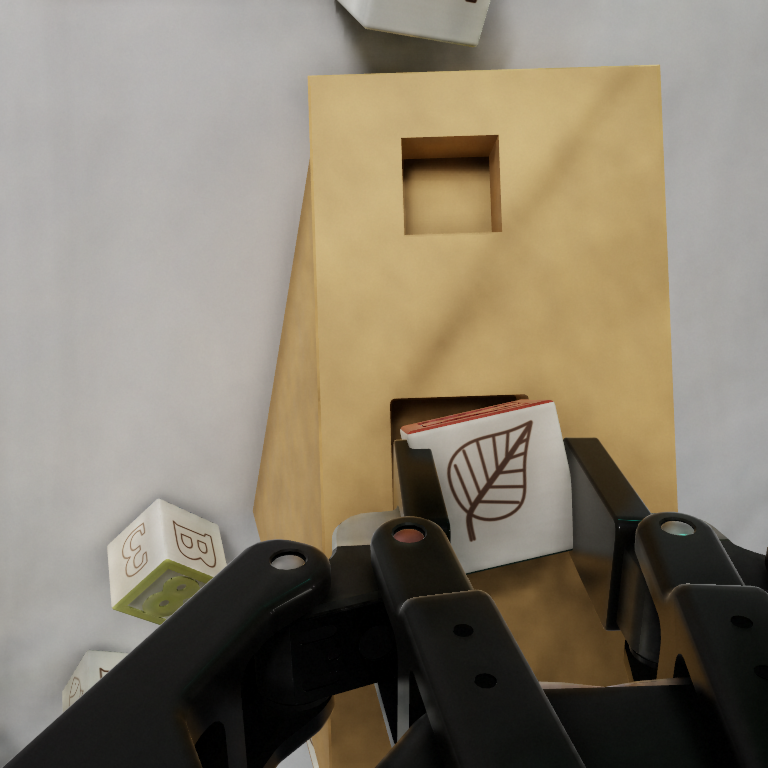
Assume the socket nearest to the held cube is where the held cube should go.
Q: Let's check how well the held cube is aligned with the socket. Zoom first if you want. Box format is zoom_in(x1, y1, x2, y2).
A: zoom_in(340, 330, 670, 660)
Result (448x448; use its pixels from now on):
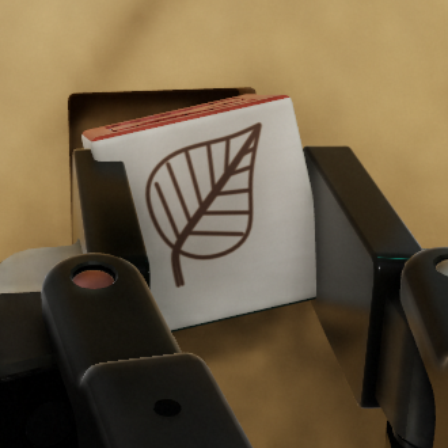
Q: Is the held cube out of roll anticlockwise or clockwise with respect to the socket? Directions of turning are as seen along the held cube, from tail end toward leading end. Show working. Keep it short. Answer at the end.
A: Across its leading end, its midline runs from [98, 217] to [270, 178]
Matched to the socket, that would run from [96, 201] to [272, 194]
So it's rolled about 11° anticlockwise
Answer: anticlockwise
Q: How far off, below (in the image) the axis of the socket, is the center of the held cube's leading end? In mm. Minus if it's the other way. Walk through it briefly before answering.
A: Leading end at [184, 197], socket at [164, 184]
Gap along the axis ≈ 5.4 mm
Pushed straight in, it lands at [181, 195]
Its miss has a component of 10.6 px toward the bottom of the picture
Scale that way ≈ 5.69 px/mm
Offset = 10.6 / 5.69 = 1.9 mm
Answer: 1.9
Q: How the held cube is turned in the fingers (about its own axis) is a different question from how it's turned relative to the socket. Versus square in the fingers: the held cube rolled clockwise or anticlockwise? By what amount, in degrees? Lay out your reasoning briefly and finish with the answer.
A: Across its leading end, its midline runs from [98, 217] to [270, 178]
Square in the fingers, that would run from [96, 199] to [272, 195]
So it's rolled about 11° anticlockwise
Answer: 11° anticlockwise
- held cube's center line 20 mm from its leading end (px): [202, 210]
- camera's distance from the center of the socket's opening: 20.2 cm
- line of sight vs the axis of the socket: 7°
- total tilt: 1°
